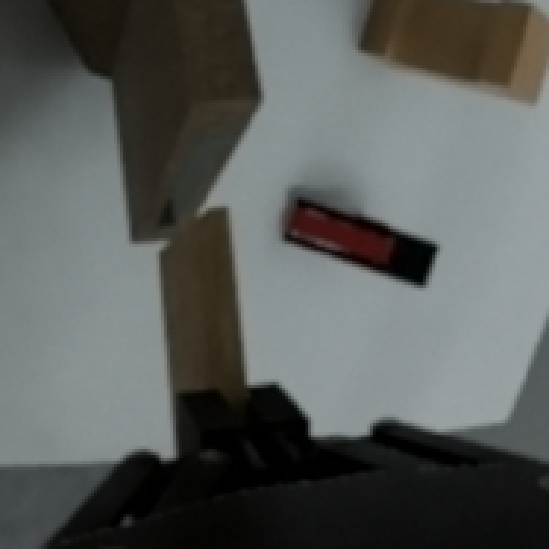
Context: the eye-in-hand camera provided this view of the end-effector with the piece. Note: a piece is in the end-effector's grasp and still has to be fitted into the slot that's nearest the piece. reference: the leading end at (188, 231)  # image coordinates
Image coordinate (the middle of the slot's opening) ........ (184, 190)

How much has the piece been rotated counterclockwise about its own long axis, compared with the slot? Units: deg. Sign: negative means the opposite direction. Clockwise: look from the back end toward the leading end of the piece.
-1
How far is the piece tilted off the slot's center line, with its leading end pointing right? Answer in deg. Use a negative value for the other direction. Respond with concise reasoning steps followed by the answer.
Leading end at (188, 231)
20 mm back along its center line: (198, 329)
If it were straight, that would be at (201, 327)
The difference has a component of 3.3 px left
At about 5.09 px/mm, that's 3.3 / 5.09 = 0.6 mm
Its back end leans asin(0.6 / 20) = 2° that way, so its leading end points right
Answer: 2
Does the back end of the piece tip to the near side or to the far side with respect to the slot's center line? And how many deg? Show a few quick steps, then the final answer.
If it were straight, the piece would be seen about 75° from end-on
It's seen about 82° from end-on
Its back end leans 82 - 75 = 7° to the far side, so its leading end points to the near side
Answer: Far side, 7°
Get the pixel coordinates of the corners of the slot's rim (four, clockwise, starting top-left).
(196, 143), (221, 141), (175, 226), (155, 228)
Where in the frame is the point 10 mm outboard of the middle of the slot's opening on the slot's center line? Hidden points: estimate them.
(191, 236)
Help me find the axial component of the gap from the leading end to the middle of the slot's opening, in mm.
8.9 mm
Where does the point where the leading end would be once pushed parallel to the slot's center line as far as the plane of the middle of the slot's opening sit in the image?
(183, 189)
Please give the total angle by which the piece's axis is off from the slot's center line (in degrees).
7°
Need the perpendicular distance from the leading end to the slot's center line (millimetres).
0.5 mm
